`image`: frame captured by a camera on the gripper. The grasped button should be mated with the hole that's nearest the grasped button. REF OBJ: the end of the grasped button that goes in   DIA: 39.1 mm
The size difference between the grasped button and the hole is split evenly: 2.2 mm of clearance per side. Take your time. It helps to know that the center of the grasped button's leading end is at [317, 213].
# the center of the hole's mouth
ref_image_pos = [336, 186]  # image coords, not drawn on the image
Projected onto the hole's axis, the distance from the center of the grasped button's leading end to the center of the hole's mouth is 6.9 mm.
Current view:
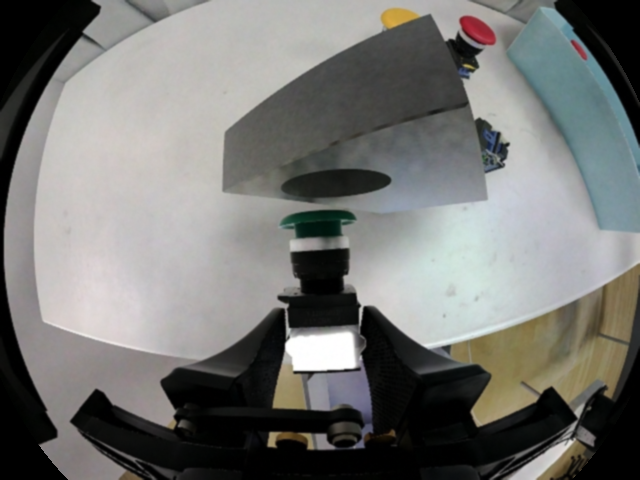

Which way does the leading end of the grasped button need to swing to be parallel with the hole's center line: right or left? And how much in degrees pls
0 deg
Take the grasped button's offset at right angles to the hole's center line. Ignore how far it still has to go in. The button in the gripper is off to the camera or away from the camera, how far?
Away from the camera, 25.3 mm.
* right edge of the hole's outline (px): [389, 183]
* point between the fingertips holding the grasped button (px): [325, 319]
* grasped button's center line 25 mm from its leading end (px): [320, 264]
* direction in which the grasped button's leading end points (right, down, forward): [-0.06, -1.00, 0.03]
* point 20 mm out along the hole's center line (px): [339, 236]
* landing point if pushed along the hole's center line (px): [317, 199]
